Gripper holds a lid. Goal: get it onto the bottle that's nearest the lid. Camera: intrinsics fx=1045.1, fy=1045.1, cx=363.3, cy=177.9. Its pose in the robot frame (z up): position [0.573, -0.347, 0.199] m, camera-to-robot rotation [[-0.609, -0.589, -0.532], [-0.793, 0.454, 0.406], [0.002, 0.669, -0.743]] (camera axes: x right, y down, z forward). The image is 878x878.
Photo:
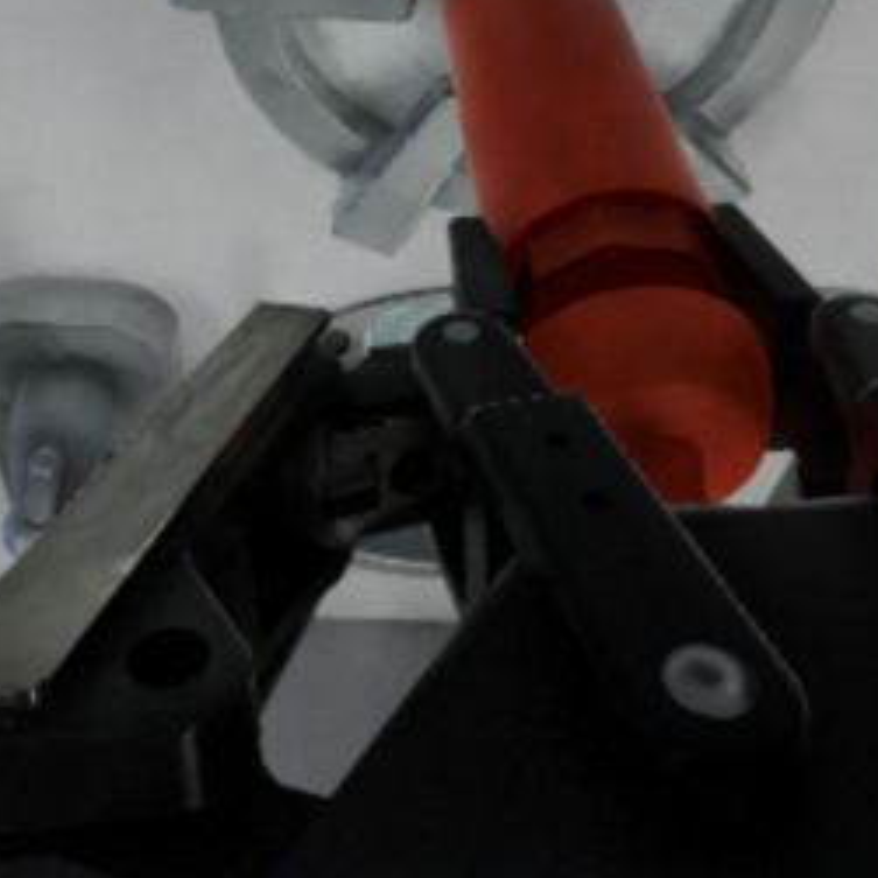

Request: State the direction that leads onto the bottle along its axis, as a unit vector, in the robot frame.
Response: [0.00, 0.00, -1.00]
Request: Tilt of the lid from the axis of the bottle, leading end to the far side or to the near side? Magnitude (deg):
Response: Far side, 5 deg
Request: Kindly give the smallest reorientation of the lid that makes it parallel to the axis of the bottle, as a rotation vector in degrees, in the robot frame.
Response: [-3, -4, 0]
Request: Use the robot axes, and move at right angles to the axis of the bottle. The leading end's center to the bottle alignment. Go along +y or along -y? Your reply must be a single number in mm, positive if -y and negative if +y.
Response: +0.5
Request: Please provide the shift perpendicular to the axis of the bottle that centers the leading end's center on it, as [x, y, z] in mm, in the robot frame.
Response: [-0.2, -0.5, 0.0]
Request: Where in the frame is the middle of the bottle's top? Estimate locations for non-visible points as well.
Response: (619,314)
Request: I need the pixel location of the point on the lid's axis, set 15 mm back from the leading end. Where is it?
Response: (655,474)
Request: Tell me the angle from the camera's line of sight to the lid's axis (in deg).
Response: 50 deg
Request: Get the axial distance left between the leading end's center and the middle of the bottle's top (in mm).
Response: 11.6 mm
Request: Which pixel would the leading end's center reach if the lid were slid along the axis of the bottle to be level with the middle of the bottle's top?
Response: (615,315)
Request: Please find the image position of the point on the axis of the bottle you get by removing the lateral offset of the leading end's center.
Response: (635,381)
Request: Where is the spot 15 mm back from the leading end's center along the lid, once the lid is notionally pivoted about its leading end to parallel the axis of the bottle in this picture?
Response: (654,480)
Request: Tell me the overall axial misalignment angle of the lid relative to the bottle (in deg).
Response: 5 deg
